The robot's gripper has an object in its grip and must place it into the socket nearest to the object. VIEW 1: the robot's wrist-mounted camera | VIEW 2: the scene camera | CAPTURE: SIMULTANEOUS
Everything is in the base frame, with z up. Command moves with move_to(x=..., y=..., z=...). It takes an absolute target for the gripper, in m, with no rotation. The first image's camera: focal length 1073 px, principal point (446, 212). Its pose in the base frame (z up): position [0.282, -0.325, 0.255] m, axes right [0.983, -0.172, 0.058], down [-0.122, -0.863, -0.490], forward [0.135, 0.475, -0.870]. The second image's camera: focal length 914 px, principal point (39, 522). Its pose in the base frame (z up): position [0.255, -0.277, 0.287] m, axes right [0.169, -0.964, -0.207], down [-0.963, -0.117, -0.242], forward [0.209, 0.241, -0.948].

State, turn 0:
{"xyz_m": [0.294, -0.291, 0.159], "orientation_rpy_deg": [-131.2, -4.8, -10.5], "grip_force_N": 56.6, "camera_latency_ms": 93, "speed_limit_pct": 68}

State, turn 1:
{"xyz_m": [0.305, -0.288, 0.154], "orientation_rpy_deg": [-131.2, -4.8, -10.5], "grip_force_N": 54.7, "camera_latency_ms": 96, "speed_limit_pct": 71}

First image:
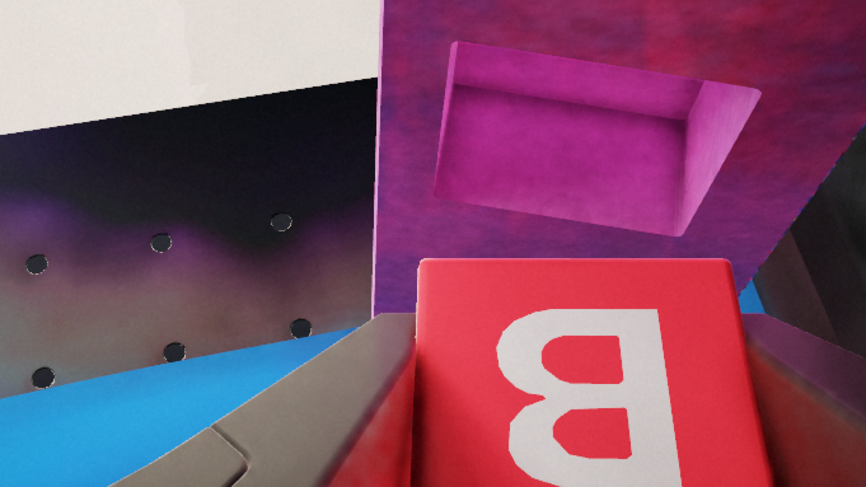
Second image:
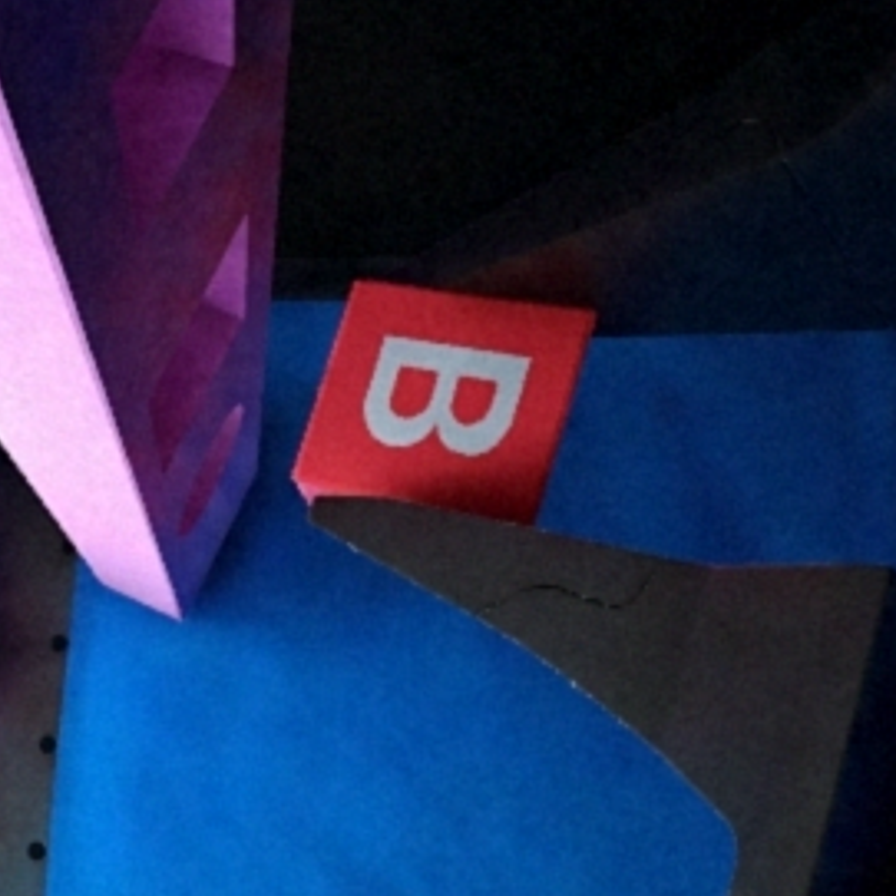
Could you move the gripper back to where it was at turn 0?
move_to(x=0.294, y=-0.291, z=0.159)
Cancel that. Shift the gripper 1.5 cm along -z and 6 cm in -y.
move_to(x=0.305, y=-0.348, z=0.139)
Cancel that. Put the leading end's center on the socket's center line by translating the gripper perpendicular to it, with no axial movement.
move_to(x=0.304, y=-0.288, z=0.158)
